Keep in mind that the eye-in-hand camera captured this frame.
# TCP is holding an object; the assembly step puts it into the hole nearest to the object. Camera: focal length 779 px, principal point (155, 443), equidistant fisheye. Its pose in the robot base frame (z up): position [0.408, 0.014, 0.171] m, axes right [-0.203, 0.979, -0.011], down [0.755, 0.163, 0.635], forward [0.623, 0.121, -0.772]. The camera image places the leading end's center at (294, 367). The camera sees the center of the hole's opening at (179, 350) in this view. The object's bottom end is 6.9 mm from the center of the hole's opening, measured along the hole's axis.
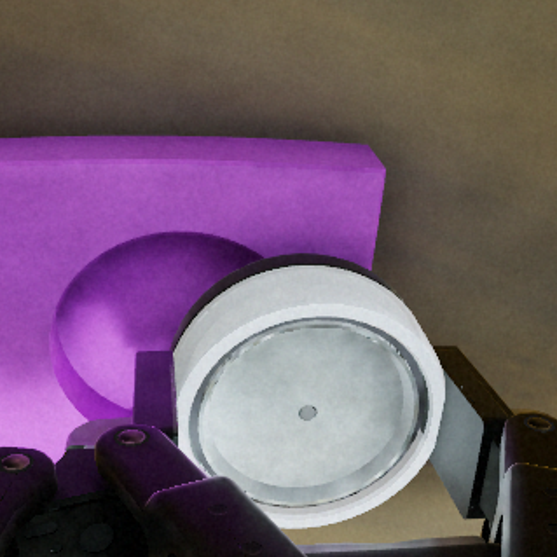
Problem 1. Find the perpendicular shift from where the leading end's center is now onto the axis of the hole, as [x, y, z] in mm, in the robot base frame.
[5.7, -25.6, 0.0]
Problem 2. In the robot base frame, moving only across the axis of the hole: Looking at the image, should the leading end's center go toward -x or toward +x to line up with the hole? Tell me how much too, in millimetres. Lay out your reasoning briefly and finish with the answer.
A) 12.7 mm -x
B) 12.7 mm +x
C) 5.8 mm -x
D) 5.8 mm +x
Move to the right ≈ -25.9 mm, along [-0.37, 0.93, 0.00]
Move further from the camera ≈ -4.1 mm, along [0.93, 0.37, 0.00]
x: -25.9 × -0.37 + -4.1 × 0.93 = 5.8 mm
Answer: D
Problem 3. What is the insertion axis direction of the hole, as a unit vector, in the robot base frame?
[0.00, 0.00, -1.00]
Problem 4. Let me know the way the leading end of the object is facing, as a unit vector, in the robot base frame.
[0.03, -0.02, -1.00]
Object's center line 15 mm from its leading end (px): (305, 405)
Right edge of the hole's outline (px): (309, 333)
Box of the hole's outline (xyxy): [49, 231, 308, 450]
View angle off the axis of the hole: 33°
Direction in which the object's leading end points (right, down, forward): [-0.01, -0.62, 0.79]
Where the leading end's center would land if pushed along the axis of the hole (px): (290, 350)
